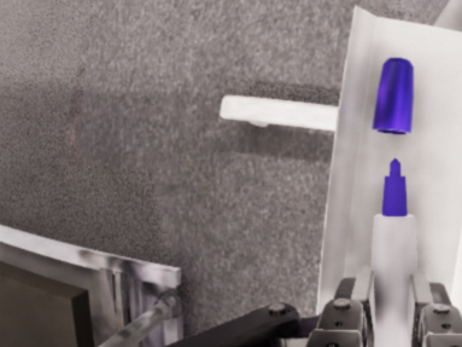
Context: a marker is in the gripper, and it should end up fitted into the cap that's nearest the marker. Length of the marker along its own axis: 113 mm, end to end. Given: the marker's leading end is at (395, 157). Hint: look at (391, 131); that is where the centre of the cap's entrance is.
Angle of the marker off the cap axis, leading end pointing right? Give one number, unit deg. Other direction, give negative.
-5
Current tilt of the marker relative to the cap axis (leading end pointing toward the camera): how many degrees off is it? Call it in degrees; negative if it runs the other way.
0
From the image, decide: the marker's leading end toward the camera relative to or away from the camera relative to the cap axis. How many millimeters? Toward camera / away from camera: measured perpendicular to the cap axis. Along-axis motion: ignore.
Hard to tell from this view: probably between 15 mm toward and 3 mm away. A closer look or another angle would help.
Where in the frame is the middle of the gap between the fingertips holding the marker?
(393, 287)
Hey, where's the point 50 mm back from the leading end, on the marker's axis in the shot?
(393, 285)
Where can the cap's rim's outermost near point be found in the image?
(391, 130)
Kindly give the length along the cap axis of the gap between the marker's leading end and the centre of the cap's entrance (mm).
10 mm
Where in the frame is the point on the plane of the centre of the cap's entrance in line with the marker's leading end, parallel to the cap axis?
(397, 132)
